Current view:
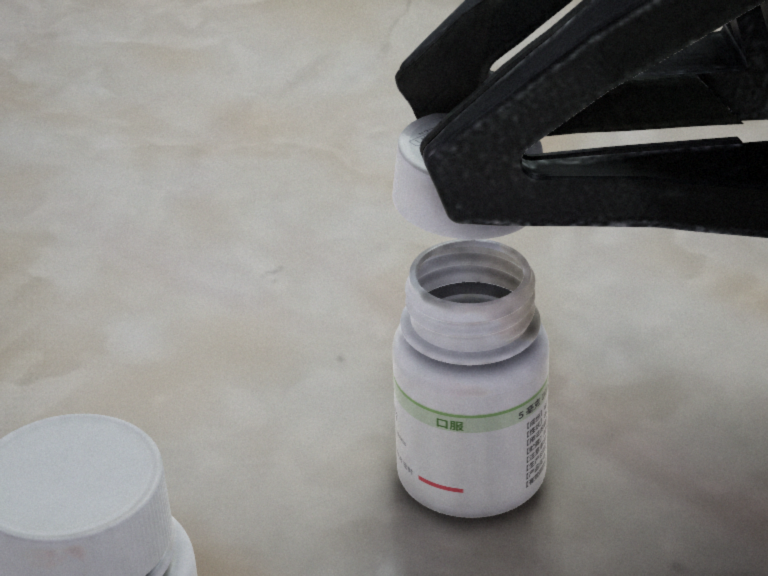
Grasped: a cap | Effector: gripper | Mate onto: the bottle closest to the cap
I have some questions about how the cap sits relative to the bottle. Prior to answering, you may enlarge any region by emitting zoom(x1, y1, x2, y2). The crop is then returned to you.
zoom(330, 130, 570, 370)
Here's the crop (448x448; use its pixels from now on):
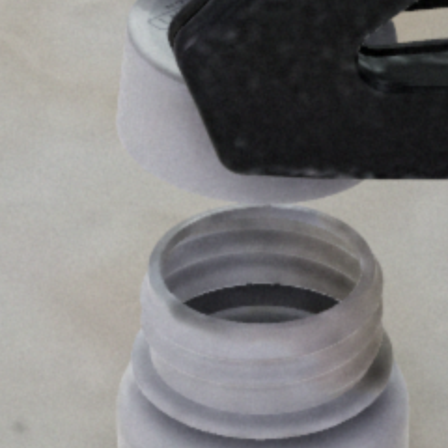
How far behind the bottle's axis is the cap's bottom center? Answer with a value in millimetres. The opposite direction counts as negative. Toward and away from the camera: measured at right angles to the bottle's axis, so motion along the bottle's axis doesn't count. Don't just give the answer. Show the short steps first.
Bottom at [254, 130], bottle at [262, 262]
Gap along the axis ≈ 13.5 mm
Pushed straight on, it lands at [255, 248]
Its miss has a component of 14.4 px away from the viewer
Scale that way ≈ 5.87 px/mm
Offset = 14.4 / 5.87 = 2.5 mm
=> 2.5
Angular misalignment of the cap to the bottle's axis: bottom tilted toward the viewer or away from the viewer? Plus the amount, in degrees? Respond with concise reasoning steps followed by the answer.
If it were straight, the cap would be seen about 58° from end-on
It's seen about 59° from end-on
Its top leans 59 - 58 = 1° away from the viewer, so its bottom points toward the viewer
=> Toward, 1°
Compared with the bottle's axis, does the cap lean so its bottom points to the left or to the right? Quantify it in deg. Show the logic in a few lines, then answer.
Bottom at [254, 130]
10 mm back along its center line: [261, 39]
If it were straight, that would be at [253, 39]
The difference has a component of 7.6 px to the right
At about 10.78 px/mm, that's 7.6 / 10.78 = 0.7 mm
Its top leans asin(0.7 / 10) = 4° that way, so its bottom points to the left
=> Left, 4°
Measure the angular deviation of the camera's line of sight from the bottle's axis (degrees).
55°
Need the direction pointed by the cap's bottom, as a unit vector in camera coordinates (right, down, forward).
[-0.04, 0.82, 0.56]
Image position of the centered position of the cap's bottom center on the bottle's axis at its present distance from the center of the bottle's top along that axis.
[261, 144]
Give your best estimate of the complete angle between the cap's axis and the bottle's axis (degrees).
4°
